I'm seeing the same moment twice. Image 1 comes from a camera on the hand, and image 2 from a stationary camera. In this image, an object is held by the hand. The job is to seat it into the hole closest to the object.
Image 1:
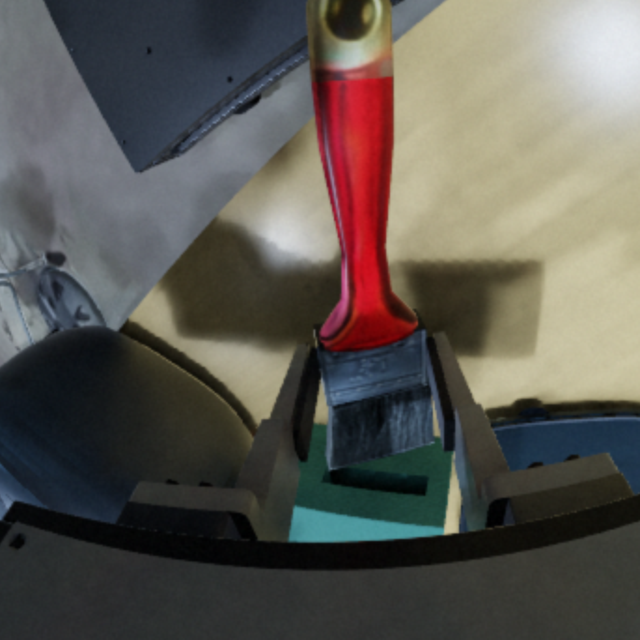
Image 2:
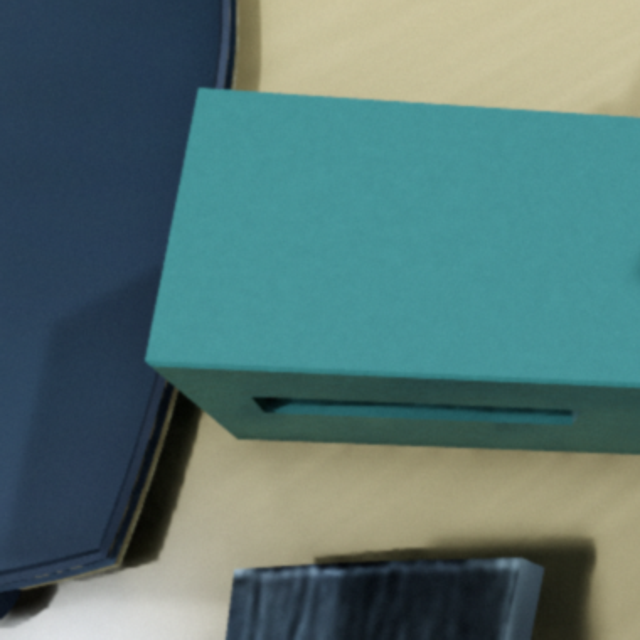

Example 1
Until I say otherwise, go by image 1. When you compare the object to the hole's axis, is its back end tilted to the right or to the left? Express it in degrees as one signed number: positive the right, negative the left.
-0.5

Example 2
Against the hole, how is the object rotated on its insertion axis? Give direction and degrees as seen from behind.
Anticlockwise 26.5°

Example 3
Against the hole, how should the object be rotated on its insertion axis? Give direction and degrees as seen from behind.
Clockwise 26.5°

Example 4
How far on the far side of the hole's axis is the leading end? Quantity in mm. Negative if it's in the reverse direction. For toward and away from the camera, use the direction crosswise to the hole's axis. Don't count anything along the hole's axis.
0

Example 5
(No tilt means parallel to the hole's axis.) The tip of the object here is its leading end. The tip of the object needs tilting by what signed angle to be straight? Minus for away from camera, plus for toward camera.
+5.5°

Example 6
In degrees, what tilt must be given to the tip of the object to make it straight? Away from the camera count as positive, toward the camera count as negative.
-5.5°
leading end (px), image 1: (380, 450)
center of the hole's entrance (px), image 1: (374, 480)
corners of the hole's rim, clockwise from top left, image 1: (327, 464), (428, 476), (425, 496), (321, 482)
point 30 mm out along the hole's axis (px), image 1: (371, 440)
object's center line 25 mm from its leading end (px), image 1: (377, 415)
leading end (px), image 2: (384, 566)
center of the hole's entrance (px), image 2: (419, 411)
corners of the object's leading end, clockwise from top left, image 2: (234, 565), (521, 556), (544, 566), (269, 574)
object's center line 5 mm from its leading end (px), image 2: (381, 601)
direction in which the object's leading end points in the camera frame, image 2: [0.03, -0.88, 0.48]
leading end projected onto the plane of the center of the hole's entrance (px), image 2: (397, 411)
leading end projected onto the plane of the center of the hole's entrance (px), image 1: (382, 479)

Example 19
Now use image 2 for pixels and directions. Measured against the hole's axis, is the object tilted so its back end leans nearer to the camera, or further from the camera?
nearer
